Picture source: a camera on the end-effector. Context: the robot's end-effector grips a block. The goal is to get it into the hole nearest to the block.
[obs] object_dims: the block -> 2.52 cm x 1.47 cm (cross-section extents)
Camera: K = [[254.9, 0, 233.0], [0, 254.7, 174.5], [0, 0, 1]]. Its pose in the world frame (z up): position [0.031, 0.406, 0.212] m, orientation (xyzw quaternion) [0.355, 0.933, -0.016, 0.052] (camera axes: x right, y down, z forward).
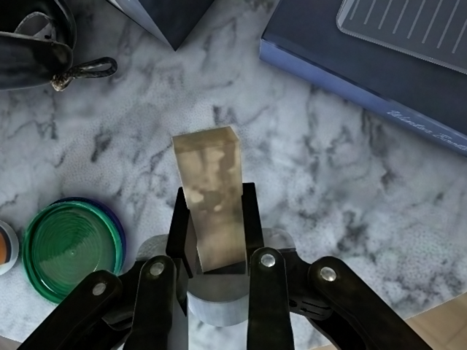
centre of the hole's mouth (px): [222, 262]
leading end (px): [222, 255]
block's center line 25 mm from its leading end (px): [217, 225]
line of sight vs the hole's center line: 41°
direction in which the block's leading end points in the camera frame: [0.07, 0.81, 0.59]
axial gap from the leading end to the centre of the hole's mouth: 2 mm
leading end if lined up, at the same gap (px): [221, 260]
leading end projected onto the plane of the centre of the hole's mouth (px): [222, 258]

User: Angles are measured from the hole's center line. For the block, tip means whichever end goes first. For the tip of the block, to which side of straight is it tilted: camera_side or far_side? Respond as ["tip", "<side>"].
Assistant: ["tip", "far_side"]

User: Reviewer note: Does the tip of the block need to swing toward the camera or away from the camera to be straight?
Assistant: The tip needs to swing 5° toward the camera.

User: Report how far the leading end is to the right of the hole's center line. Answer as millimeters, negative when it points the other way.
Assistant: 1

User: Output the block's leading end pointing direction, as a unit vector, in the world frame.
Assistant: [0.54, 0.61, -0.58]

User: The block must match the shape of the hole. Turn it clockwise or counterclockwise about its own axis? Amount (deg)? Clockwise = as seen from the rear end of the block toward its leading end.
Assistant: 19° clockwise

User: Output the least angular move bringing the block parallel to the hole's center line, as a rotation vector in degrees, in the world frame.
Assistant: [5, -3, 2]

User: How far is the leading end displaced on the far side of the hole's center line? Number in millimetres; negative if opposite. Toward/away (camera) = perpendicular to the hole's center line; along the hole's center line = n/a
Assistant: 3

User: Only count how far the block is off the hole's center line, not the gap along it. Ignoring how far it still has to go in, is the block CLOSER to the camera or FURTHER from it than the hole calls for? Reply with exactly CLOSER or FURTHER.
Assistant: FURTHER

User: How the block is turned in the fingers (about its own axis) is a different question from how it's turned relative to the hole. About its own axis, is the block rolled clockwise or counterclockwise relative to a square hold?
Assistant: counterclockwise
